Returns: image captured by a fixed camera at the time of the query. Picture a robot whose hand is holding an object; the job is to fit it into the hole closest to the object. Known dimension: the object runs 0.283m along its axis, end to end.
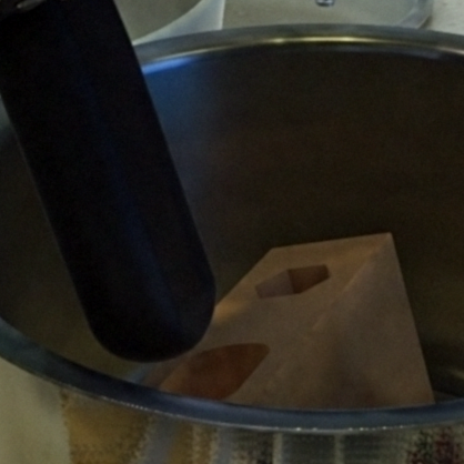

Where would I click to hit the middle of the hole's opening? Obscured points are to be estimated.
(209, 375)
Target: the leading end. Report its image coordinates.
(174, 355)
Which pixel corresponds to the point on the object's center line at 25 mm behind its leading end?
(130, 243)
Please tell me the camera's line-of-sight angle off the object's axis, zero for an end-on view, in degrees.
73.1
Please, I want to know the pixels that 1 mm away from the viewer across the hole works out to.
1.7
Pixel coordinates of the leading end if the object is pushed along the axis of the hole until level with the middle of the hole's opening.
(185, 390)
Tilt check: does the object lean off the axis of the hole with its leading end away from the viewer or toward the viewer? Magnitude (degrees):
2.7 degrees toward
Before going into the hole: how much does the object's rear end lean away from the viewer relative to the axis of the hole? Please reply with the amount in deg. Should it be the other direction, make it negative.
+2.7
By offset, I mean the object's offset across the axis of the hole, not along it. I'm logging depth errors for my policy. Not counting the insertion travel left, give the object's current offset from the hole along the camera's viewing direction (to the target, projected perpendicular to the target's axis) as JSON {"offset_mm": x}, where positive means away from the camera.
{"offset_mm": -4.1}
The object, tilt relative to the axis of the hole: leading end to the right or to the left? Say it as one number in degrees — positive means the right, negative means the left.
+3.0
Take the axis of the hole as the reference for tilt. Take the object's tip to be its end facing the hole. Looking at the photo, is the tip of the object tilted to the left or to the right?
To the right.
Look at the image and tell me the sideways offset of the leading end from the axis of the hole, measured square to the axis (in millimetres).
6.9
